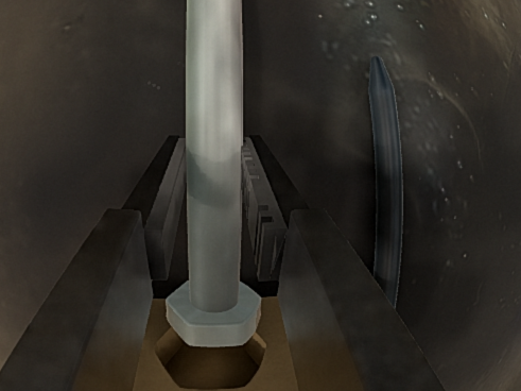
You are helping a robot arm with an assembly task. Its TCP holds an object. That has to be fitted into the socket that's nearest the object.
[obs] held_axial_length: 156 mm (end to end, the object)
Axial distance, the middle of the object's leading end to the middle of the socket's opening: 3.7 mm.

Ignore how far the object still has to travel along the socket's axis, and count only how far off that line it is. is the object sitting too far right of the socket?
yes

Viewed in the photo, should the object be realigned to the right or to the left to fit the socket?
Left

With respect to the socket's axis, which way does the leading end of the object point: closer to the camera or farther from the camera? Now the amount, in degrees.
closer, 6 deg

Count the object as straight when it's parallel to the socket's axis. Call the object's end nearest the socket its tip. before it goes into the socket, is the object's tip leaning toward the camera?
yes

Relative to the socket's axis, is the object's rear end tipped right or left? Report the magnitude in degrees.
right, 1 deg

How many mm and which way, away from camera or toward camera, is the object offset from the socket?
10 mm away from the camera.

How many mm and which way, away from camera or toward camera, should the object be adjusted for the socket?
10 mm toward the camera.
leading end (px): [214, 322]
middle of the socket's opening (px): [210, 348]
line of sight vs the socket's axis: 38 deg
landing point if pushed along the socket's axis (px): [214, 329]
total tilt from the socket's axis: 7 deg
